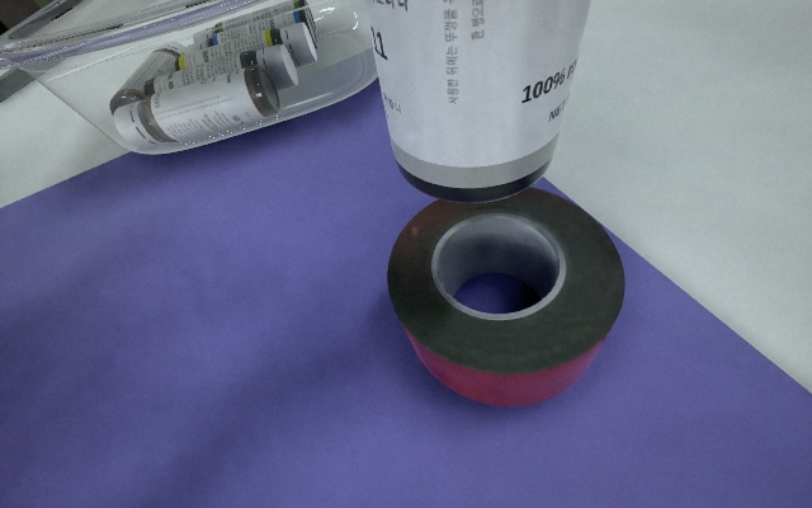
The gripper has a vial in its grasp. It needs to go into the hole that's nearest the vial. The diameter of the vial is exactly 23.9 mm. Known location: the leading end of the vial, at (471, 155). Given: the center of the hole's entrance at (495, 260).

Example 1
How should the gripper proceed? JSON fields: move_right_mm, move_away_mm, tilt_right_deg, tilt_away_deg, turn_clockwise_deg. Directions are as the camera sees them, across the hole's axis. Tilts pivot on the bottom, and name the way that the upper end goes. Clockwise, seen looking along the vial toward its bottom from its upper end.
{"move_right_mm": 3.9, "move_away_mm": 2.8, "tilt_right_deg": -3, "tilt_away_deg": -2, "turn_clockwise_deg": 0}
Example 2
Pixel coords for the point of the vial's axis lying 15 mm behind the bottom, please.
(473, 52)
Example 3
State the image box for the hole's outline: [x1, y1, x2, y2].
[438, 216, 557, 313]
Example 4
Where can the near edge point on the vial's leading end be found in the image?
(471, 208)
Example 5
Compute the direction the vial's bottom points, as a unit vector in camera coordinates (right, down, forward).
[0.13, 0.62, 0.77]
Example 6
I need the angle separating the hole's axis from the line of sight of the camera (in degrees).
34.9°
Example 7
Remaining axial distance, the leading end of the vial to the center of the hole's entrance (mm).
32.7 mm
